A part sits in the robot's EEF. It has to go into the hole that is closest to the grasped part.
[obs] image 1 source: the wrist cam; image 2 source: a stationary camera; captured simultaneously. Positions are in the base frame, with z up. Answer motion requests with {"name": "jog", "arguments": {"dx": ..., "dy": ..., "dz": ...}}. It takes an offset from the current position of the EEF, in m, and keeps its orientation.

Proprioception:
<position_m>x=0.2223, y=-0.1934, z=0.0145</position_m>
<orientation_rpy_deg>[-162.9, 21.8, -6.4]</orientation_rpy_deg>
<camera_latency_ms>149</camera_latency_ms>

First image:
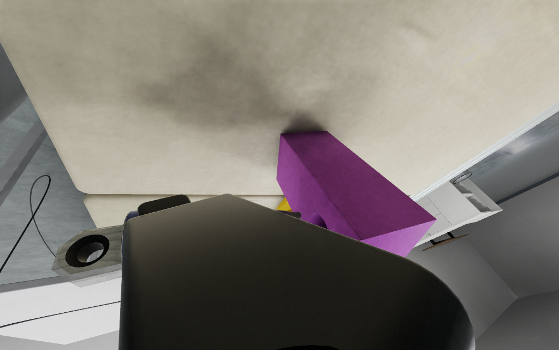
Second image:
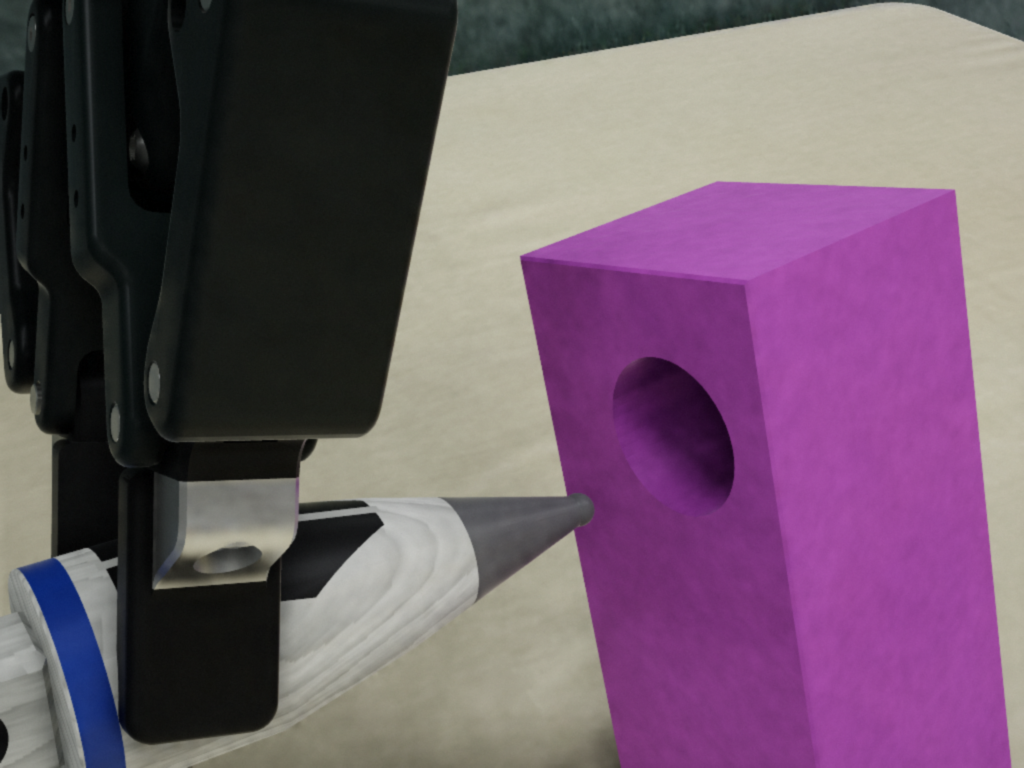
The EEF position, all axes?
x=0.2223, y=-0.1934, z=0.0145

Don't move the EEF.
{"name": "jog", "arguments": {"dx": 0.0000, "dy": 0.0000, "dz": 0.0000}}
